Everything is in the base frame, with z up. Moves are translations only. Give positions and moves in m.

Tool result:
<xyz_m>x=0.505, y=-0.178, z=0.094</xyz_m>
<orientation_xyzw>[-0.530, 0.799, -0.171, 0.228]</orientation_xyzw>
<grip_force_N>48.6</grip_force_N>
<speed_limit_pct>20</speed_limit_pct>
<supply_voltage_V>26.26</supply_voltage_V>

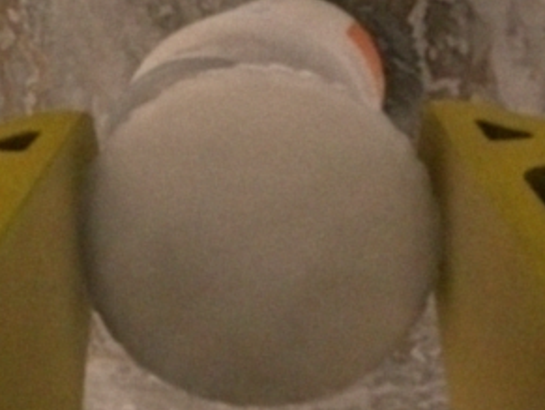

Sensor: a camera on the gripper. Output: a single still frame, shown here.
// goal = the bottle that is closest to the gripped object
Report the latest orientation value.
[-0.530, 0.799, -0.171, 0.228]
